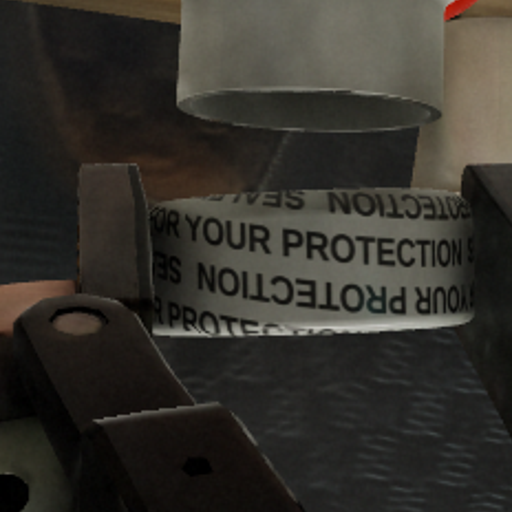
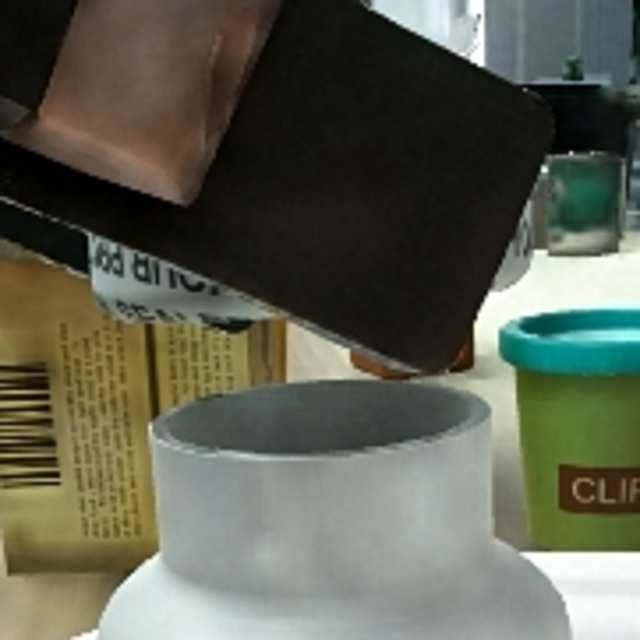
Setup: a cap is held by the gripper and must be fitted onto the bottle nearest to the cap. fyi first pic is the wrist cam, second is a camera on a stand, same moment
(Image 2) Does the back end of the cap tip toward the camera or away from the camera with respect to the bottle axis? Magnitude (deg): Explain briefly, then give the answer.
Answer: If it were straight, the cap would be seen about 82° from end-on
It's seen about 87° from end-on
Its back end leans 87 - 82 = 5° away from the camera, so its leading end points toward the camera
=> Away, 5 deg

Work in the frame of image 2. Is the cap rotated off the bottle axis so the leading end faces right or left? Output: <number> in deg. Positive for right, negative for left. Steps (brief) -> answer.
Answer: Leading end at [311, 302]
10 mm back along its center line: [303, 191]
If it were straight, that would be at [305, 191]
The difference has a component of 2.1 px left
At about 11.14 px/mm, that's 2.1 / 11.14 = 0.2 mm
Its back end leans asin(0.2 / 10) = 1° that way, so its leading end points right
=> 1

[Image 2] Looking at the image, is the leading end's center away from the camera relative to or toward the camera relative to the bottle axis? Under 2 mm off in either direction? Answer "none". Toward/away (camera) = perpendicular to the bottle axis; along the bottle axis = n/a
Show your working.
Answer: Image 2: leading end at [311, 302], bottle at [317, 413]
Image 1: leading end at [304, 200], bottle at [309, 112]
Let g be the gap along the axis, d the offset away from image 2's camera, and s the offset to the right in image 2
s ≈ 0.0 mm
In image 2 it looks 10.3 mm out along the axis: 0.97 g + 0.23 d = 10.3
In image 1 it looks 0.0 mm across the axis (right is positive): 0.85 d - 0.53 s = 0.0
Solving: g = 10.6 mm, d = 0.0 mm
=> none
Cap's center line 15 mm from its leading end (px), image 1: [307, 327]
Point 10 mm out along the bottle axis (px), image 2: [311, 308]
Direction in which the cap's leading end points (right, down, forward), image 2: [0.09, 0.98, 0.20]
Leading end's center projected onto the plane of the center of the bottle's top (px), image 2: [316, 413]
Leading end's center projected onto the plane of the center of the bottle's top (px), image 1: [309, 112]
